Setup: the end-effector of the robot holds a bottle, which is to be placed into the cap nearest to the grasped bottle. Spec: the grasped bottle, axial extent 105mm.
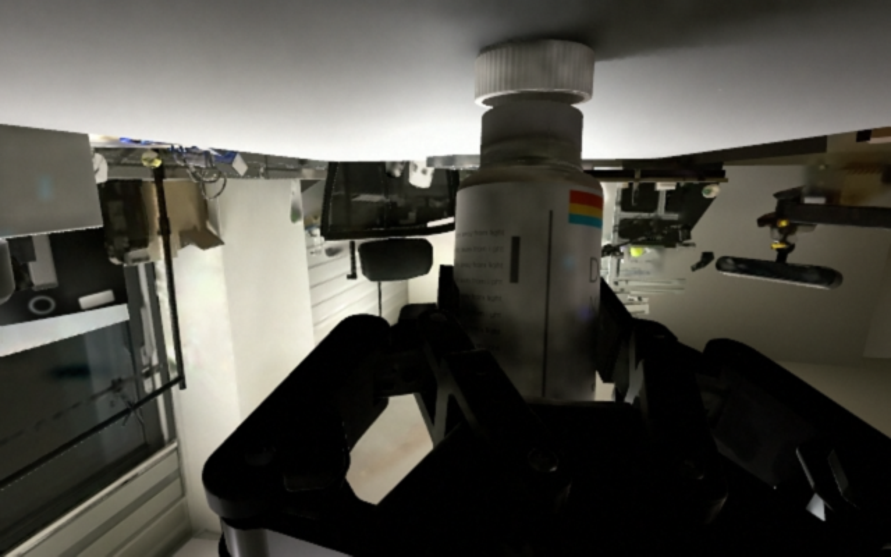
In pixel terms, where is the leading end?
(531, 119)
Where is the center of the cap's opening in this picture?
(531, 101)
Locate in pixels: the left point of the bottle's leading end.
(481, 120)
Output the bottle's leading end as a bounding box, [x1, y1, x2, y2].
[481, 100, 583, 134]
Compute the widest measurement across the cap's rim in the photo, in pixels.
103 px
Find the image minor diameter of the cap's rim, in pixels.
17 px
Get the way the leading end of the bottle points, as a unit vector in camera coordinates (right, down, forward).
[0.04, -1.00, -0.01]
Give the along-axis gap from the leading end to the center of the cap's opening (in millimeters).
6 mm
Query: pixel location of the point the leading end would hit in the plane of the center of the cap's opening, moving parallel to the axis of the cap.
(531, 101)
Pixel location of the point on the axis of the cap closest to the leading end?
(531, 119)
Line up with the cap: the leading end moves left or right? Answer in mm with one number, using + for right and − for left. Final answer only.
0
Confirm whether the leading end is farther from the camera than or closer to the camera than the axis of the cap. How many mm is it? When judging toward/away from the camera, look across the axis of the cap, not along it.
Hard to tell from this view: somewhere between 11 mm closer and 2 mm farther. I'd look again from closer, or from another side.
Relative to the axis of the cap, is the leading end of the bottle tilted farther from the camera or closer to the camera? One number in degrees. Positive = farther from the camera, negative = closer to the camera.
12
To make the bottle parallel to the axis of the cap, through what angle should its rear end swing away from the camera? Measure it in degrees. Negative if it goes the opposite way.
12
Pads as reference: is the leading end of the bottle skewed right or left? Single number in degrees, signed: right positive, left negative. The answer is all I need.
-2
